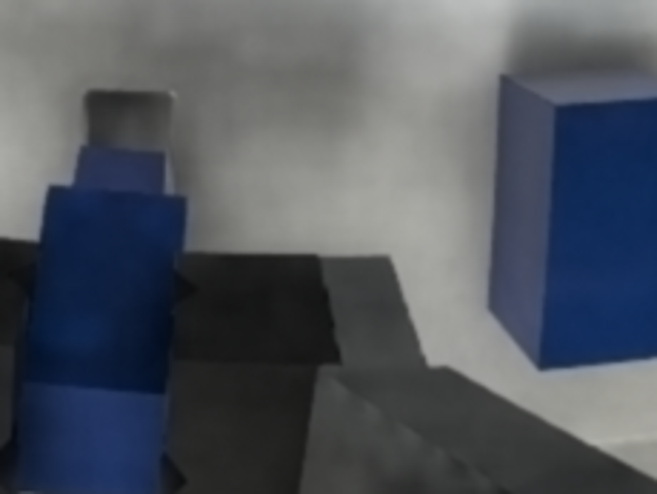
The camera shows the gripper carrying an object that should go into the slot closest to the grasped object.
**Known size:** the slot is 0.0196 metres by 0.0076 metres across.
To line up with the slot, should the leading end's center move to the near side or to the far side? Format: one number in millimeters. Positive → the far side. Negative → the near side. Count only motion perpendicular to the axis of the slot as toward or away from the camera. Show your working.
Leading end at [114, 249], slot at [127, 203]
Gap along the axis ≈ 5.6 mm
Pushed straight in, it lands at [116, 231]
Its miss has a component of 27.9 px to the far side
Scale that way ≈ 11.28 px/mm
Offset = 27.9 / 11.28 = 2.5 mm
Answer: -2.5
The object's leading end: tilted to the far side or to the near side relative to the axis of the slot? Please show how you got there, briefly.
If it were straight, the object would be seen about 16° from end-on
It's seen about 31° from end-on
Its tail end leans 31 - 16 = 15° to the far side, so its leading end points to the near side
Answer: near side
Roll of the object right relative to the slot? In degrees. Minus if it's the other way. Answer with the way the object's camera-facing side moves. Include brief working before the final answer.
Across its leading end, its midline runs from [72, 245] to [157, 253]
Matched to the slot, that would run from [72, 247] to [157, 250]
So it's rolled about 4° right
Answer: +4
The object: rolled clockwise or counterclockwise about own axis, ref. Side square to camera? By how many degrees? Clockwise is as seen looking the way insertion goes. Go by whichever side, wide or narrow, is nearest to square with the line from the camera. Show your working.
Across its leading end, its midline runs from [72, 245] to [157, 253]
Square to the camera, that would run from [72, 244] to [157, 253]
So it's rolled about 1° counterclockwise
Answer: counterclockwise, 1°
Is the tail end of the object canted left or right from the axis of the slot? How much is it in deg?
left, 2°
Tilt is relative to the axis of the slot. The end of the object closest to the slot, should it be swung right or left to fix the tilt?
It should be swung left.
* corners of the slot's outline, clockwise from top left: [83, 89], [175, 91], [169, 312], [79, 310]
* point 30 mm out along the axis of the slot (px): [121, 321]
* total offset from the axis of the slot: 2.6 mm
